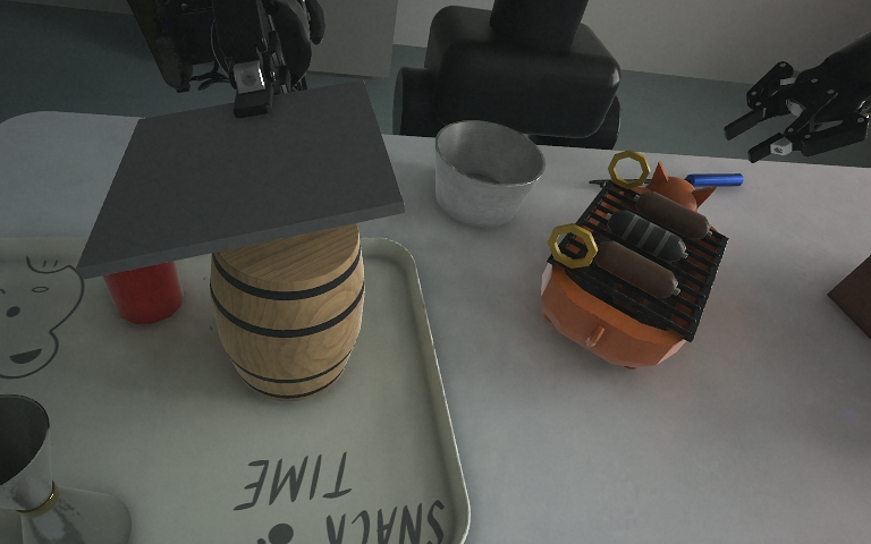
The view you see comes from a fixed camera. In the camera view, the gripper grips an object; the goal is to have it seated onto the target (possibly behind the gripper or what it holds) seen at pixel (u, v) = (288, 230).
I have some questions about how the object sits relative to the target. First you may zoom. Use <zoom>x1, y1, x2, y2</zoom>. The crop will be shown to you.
<zoom>0, 0, 500, 500</zoom>
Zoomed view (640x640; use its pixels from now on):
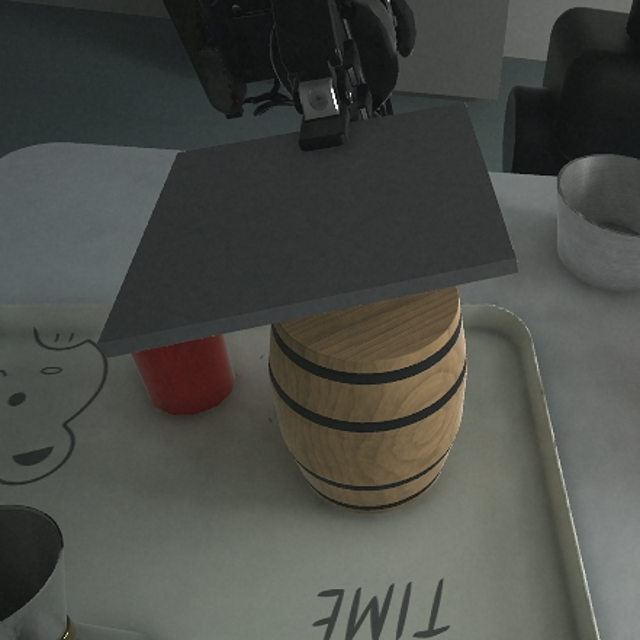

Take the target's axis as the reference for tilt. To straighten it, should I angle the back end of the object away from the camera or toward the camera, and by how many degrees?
Toward the camera, 6 degrees

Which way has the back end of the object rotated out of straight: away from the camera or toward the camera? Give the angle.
Away from the camera, 6°

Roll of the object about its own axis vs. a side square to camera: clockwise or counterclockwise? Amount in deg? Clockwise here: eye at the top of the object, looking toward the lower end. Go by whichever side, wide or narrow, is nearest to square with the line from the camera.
clockwise, 11°
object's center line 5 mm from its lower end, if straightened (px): (324, 200)
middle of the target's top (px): (369, 294)
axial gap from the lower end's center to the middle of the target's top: 27.8 mm
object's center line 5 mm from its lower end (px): (321, 200)

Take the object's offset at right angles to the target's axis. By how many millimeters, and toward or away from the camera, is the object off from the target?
23.2 mm away from the camera.

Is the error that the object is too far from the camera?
Yes

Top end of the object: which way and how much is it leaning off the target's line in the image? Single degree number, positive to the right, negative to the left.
-14°
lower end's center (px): (325, 210)
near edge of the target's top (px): (375, 362)
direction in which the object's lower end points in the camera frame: [0.08, 0.72, 0.69]
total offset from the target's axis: 27.8 mm
